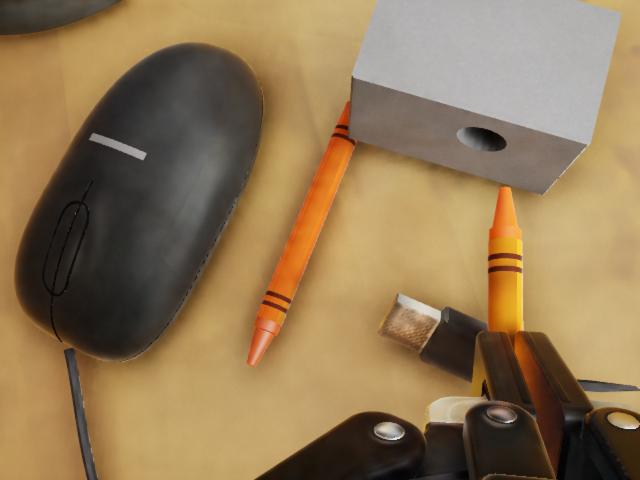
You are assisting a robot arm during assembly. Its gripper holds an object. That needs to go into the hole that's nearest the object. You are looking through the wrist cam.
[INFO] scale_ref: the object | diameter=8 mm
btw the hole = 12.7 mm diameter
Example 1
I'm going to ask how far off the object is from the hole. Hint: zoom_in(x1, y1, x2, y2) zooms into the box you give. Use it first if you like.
zoom_in(390, 70, 640, 320)
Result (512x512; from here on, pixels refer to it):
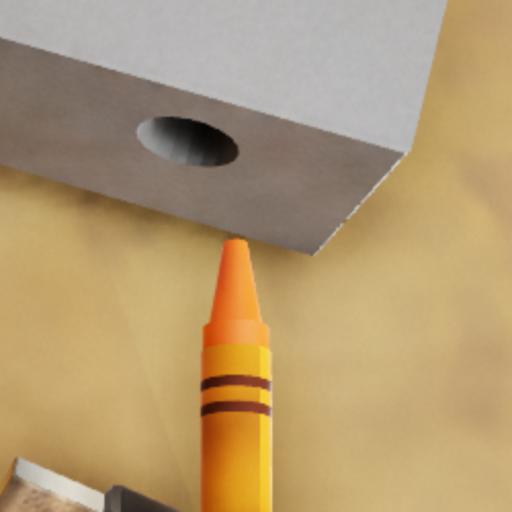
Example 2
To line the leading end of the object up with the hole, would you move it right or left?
left
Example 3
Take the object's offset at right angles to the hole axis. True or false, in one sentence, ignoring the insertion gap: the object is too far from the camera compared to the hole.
False, it is not too far from the camera.
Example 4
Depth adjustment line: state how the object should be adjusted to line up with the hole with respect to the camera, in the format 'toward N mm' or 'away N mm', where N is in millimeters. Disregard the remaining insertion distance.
away 1 mm
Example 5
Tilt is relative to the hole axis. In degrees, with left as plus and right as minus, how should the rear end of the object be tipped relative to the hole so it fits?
+14°
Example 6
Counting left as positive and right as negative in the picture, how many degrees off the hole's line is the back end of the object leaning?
-14°
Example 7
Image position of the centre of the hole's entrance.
[187, 142]
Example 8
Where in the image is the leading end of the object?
[235, 240]
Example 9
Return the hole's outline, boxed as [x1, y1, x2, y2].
[136, 116, 239, 166]
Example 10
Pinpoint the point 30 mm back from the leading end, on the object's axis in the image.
[236, 487]
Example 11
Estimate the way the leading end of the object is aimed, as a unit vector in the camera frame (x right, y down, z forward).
[0.06, -0.96, 0.26]
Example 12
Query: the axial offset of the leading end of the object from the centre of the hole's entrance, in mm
12 mm
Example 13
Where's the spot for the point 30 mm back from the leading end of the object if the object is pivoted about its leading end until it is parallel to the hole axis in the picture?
[171, 475]
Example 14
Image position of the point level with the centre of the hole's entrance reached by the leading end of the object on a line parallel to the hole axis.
[258, 154]
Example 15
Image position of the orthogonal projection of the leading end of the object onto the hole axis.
[163, 226]
